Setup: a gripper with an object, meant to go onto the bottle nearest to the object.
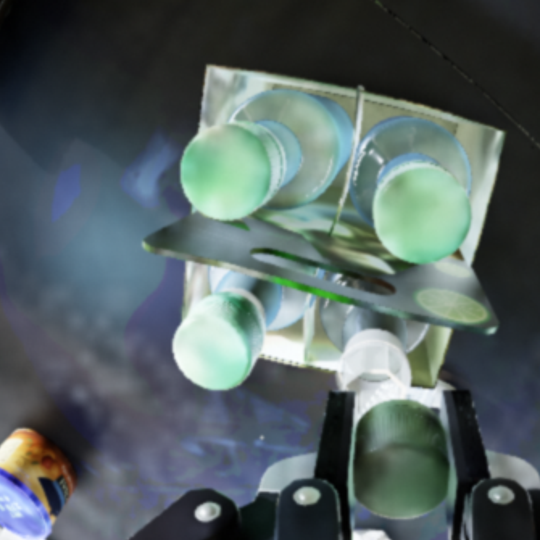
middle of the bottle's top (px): (372, 396)
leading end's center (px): (399, 437)
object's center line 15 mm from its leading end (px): (400, 471)
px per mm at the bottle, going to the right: 3.3
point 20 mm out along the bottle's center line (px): (371, 437)
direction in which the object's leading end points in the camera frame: [0.00, -0.32, 0.95]
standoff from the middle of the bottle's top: 17.0 mm
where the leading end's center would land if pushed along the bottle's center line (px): (398, 403)

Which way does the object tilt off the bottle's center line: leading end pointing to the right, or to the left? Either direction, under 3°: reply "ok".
ok

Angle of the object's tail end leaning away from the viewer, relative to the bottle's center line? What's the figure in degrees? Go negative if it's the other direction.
-4

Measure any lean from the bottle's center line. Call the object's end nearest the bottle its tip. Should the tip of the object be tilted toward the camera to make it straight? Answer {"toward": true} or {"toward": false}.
{"toward": true}

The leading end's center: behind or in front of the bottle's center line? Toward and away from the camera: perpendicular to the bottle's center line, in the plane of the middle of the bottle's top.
behind

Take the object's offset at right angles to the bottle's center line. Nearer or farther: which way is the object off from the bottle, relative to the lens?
Farther
